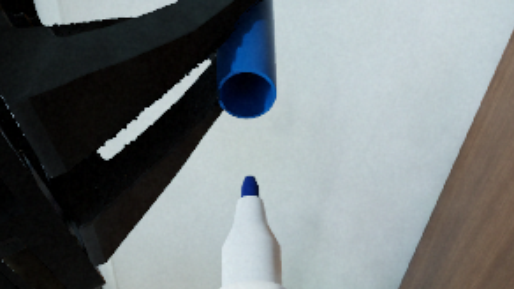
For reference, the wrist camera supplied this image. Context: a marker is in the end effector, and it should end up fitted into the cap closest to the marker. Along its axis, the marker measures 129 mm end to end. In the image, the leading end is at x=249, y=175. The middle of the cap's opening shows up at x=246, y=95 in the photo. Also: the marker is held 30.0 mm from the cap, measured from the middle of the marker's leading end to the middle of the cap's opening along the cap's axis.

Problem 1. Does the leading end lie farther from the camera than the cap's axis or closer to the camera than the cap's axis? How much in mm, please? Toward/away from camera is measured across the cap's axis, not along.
Closer, 7 mm
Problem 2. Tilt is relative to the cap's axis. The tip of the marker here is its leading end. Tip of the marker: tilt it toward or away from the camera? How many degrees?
Away, 6°
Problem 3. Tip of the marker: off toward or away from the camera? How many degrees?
Toward, 6°
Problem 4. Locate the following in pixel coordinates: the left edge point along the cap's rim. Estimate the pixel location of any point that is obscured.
x=220, y=95
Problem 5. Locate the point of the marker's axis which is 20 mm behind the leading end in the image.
x=251, y=260
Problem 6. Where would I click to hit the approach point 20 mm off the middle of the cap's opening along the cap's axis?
x=246, y=161
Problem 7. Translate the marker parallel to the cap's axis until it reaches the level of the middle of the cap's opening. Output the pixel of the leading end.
x=249, y=69
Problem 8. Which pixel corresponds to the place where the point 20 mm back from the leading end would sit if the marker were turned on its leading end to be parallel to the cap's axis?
x=250, y=256
